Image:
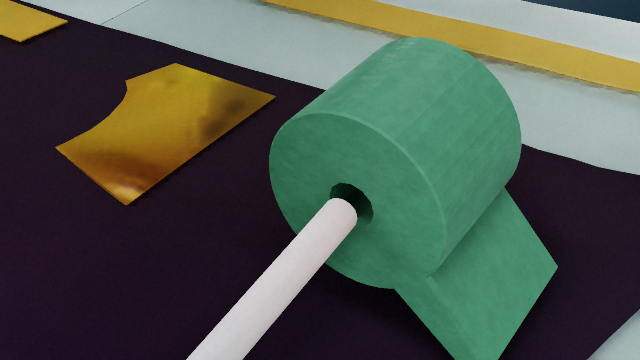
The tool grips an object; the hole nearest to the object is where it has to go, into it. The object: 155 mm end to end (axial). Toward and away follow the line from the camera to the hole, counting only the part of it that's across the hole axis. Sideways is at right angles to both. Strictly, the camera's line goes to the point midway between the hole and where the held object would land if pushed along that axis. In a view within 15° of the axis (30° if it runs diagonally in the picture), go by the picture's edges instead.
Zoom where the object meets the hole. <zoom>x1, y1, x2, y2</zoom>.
<zoom>280, 140, 410, 270</zoom>
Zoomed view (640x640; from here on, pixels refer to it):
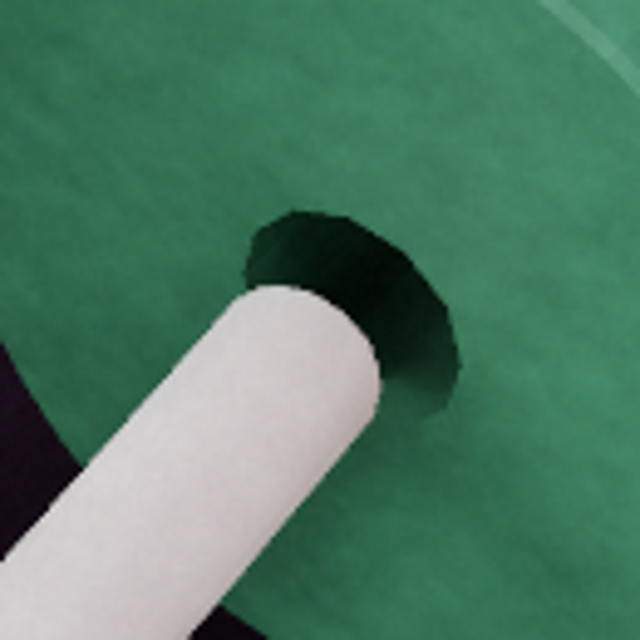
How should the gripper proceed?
Swing the object's rear end 3.8 degrees toward the top of the picture and 5.3 degrees nearer to the camera, pivoting on its leading end. Then guide it straight in.
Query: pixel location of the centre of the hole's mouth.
(350, 320)
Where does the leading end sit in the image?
(315, 345)
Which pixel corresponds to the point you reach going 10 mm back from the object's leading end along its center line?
(199, 478)
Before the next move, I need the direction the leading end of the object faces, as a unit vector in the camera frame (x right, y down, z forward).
[0.56, -0.60, 0.57]
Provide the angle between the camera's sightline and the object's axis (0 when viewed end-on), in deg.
55.7
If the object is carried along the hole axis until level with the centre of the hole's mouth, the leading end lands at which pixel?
(342, 319)
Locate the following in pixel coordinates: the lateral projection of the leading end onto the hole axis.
(324, 346)
